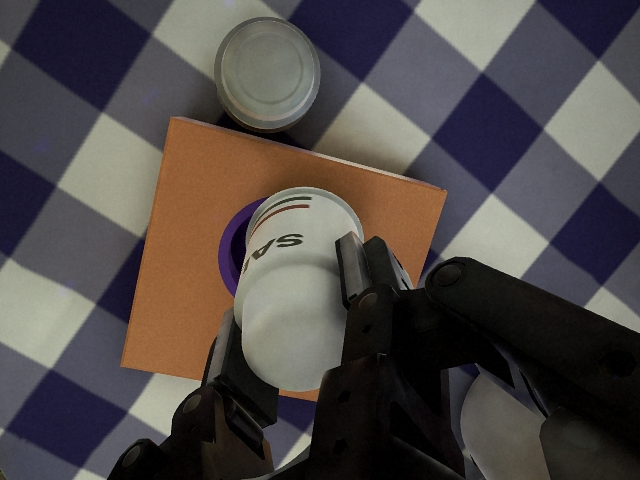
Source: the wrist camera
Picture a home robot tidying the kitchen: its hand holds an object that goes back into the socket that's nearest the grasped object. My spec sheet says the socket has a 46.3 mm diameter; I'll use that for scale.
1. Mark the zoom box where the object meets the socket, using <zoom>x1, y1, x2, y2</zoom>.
<zoom>120, 80, 420, 380</zoom>
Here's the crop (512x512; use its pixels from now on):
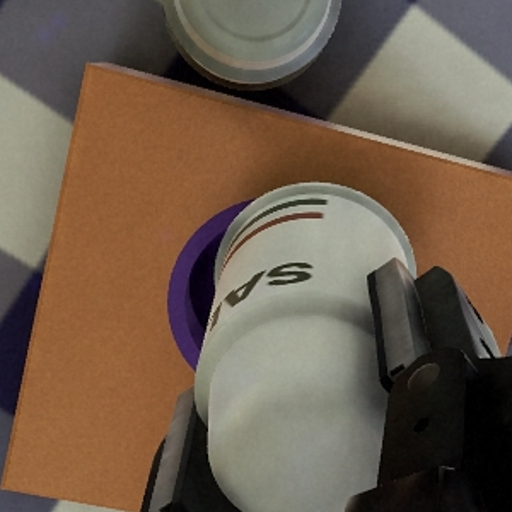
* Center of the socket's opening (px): (277, 304)
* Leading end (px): (315, 276)
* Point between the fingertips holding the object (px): (315, 355)
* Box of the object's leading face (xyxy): [216, 181, 415, 363]
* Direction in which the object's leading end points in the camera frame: [0.00, -0.40, 0.92]
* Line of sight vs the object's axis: 24°
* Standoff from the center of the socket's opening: 20.7 mm
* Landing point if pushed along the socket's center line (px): (308, 255)
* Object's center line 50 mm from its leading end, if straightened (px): (342, 348)

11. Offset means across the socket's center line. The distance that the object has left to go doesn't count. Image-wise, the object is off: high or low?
High

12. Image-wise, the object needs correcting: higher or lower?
Lower

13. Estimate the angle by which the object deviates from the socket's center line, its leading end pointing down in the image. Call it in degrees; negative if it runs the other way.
-9

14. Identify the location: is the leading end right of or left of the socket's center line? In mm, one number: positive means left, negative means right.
-7.9

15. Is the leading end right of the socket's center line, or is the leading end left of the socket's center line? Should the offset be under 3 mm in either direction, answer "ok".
Right
